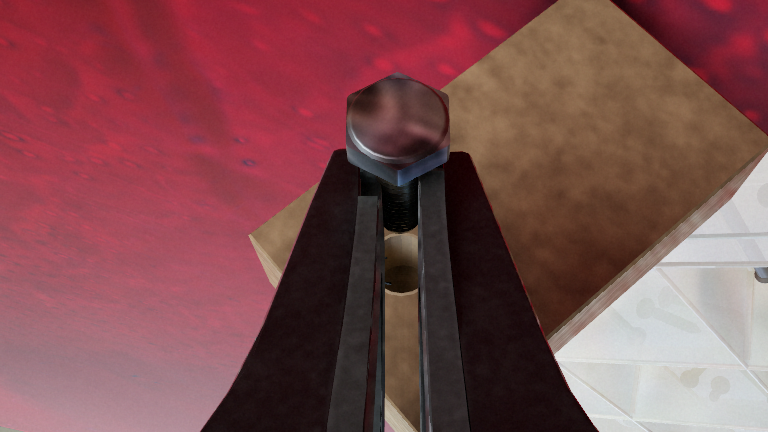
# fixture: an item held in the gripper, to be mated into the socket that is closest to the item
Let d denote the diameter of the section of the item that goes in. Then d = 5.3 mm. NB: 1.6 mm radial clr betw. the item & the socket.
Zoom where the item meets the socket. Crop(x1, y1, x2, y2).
crop(220, 80, 540, 400)
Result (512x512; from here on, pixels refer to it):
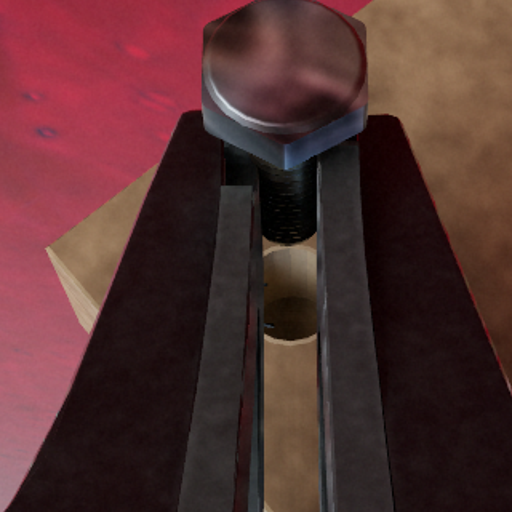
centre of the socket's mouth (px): [290, 293]
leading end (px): [287, 219]
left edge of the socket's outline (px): [240, 296]
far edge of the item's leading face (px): [286, 187]
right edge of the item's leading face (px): [324, 218]
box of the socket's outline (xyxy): [241, 248, 339, 340]
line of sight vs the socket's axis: 20°
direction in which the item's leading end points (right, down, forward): [0.02, 0.46, 0.89]
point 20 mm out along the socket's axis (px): [285, 199]
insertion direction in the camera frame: [0.04, 0.39, 0.92]
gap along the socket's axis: 22.1 mm
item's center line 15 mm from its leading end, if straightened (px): [282, 124]
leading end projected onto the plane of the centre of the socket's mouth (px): [292, 321]
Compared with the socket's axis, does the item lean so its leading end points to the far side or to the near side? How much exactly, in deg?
near side, 4°
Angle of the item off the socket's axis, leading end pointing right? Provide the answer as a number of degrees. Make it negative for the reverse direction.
-1
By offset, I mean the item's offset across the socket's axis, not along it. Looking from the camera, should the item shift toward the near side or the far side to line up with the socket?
Far side
